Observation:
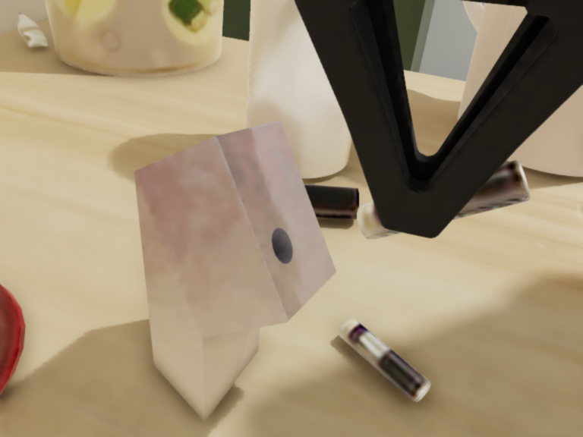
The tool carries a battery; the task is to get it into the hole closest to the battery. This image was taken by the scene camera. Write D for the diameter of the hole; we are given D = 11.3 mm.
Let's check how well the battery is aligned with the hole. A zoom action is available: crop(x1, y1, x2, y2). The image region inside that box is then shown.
crop(250, 150, 440, 340)
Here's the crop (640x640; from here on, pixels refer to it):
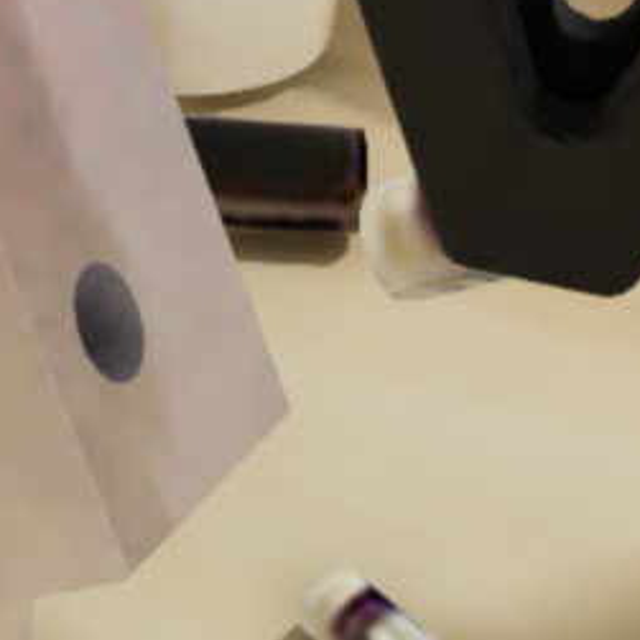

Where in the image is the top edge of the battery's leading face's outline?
(358, 190)

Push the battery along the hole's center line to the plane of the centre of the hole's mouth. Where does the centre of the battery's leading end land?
(114, 321)

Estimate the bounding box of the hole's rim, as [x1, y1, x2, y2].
[73, 262, 144, 383]

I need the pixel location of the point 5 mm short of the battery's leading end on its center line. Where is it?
(429, 234)

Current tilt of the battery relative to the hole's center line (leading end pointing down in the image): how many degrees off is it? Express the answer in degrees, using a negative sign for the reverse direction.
0

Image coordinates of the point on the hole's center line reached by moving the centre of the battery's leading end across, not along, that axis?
(371, 250)

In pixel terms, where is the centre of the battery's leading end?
(375, 249)

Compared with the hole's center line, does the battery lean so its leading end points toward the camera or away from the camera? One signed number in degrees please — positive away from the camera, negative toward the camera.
0

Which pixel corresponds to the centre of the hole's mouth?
(110, 322)

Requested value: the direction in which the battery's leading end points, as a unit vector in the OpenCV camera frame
[-0.83, 0.25, 0.49]

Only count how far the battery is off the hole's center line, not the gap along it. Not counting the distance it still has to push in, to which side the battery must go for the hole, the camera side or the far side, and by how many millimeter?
To the camera side, 0.8 mm.

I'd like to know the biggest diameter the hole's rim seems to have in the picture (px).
124 px

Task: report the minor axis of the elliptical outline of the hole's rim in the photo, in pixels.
64 px

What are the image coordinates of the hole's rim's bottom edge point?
(126, 383)

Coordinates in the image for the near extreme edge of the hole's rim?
(77, 331)

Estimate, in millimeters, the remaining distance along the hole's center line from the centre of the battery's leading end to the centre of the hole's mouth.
26.8 mm
